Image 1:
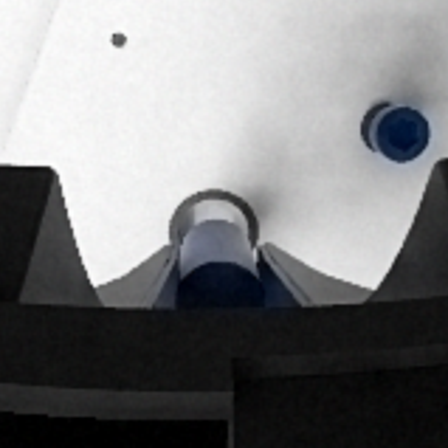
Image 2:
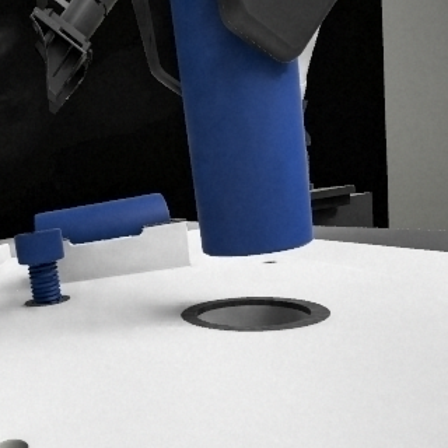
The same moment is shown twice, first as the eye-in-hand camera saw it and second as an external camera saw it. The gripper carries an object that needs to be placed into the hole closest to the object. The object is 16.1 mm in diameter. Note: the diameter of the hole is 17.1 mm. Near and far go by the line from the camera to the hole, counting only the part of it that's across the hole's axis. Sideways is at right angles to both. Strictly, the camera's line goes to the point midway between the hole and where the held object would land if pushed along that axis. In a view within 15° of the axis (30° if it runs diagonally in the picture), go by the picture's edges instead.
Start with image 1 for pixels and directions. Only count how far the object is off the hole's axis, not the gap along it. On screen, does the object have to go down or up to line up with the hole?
Up
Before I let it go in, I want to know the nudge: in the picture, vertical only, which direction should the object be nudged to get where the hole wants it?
Up
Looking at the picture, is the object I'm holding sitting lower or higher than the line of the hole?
lower
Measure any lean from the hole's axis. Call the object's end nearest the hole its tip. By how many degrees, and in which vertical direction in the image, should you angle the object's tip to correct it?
2° up
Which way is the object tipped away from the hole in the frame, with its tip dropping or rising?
dropping
